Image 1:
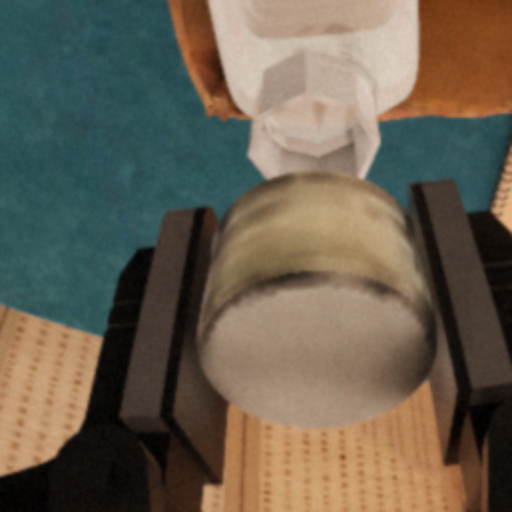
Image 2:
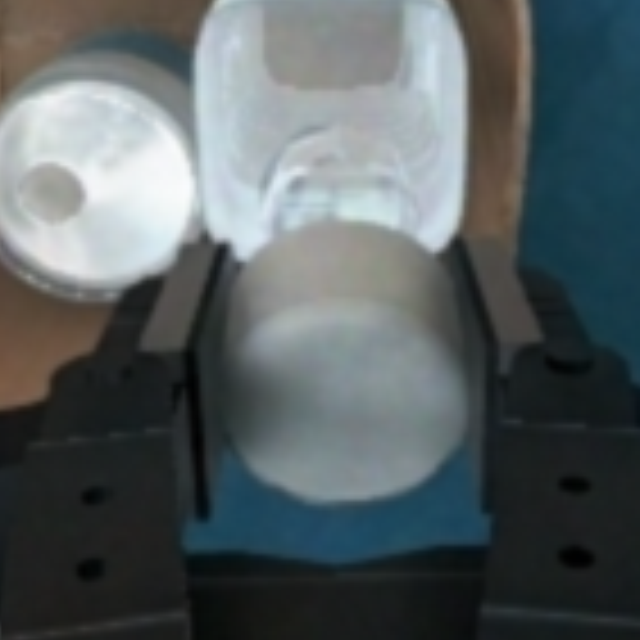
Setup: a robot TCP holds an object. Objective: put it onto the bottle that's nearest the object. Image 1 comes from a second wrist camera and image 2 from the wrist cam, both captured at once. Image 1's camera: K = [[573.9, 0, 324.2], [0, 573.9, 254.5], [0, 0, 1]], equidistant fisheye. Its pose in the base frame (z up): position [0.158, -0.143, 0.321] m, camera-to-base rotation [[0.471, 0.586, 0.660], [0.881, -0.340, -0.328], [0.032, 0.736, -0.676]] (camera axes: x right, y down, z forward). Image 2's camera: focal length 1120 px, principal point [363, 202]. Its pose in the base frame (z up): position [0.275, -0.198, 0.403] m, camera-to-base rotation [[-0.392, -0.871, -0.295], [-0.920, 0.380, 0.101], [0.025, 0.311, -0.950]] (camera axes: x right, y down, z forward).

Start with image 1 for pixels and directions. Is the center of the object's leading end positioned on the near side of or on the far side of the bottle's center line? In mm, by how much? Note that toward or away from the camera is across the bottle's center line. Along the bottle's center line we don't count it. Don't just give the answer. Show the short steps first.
Image 1: leading end at [315, 260], bottle at [313, 148]
Image 2: leading end at [343, 320], bottle at [341, 227]
Let g be the gap along the axis, d the offset away from image 1's camera, and s the offset to the right in image 1
s ≈ -0.2 mm
In image 1 it looks 17.2 mm out along the axis: 0.6 g + 0.8 d = 17.2
In image 2 it looks 12.9 mm out along the axis: 0.33 g - 0.94 d - 0.09 s = 12.9
Solving: g = 32.0 mm, d = -2.5 mm
Answer: 2.5 mm to the near side
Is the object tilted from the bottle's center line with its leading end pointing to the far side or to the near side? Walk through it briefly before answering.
If it were straight, the object would be seen about 48° from end-on
It's seen about 38° from end-on
Its back end leans 48 - 38 = 10° to the near side, so its leading end points to the far side
Answer: far side
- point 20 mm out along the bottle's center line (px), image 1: [315, 218]
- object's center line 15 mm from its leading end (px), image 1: [317, 329]
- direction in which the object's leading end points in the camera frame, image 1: [-0.03, -0.61, 0.79]
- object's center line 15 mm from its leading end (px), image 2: [343, 385]
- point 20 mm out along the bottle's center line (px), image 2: [342, 272]
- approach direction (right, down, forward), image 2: [-0.02, -0.31, 0.95]
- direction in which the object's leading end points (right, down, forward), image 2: [-0.01, -0.46, 0.89]
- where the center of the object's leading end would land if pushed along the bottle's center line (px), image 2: [342, 241]
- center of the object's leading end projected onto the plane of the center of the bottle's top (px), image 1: [312, 139]
